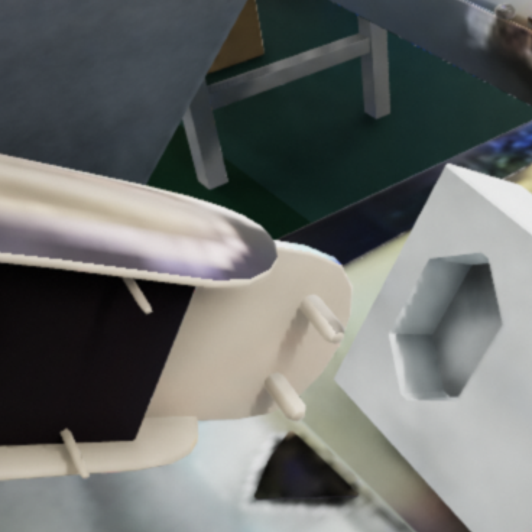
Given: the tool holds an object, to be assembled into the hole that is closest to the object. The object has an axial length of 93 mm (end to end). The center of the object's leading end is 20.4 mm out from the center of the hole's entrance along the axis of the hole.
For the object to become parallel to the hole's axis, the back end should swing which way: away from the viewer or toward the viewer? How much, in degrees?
toward, 5°
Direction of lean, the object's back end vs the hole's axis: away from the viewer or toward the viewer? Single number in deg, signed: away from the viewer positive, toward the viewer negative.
5
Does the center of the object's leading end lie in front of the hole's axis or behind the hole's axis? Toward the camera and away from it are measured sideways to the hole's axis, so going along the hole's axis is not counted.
behind
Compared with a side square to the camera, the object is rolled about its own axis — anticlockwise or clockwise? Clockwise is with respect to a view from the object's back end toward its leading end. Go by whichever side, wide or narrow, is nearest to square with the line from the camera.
clockwise
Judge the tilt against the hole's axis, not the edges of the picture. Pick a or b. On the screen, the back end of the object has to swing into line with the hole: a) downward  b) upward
a
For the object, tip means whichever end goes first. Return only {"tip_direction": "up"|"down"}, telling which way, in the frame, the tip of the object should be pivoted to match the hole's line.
{"tip_direction": "up"}
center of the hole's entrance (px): (442, 329)
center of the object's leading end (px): (337, 341)
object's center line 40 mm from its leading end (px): (47, 321)
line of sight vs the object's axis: 52°
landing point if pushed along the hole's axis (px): (426, 342)
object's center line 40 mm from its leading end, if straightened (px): (61, 337)
